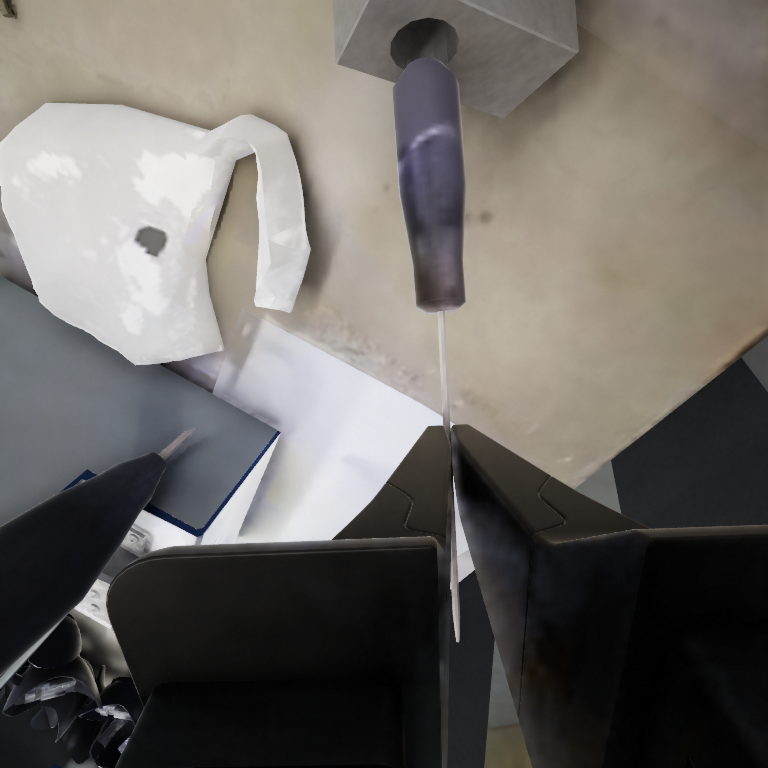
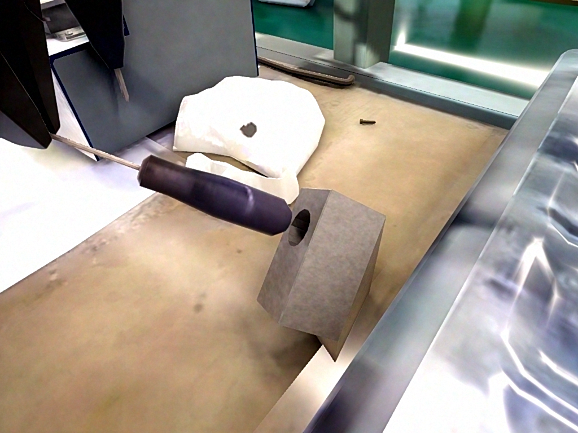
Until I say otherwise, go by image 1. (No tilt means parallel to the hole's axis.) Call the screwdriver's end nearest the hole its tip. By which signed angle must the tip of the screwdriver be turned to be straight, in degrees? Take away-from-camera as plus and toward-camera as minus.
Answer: +3.4°
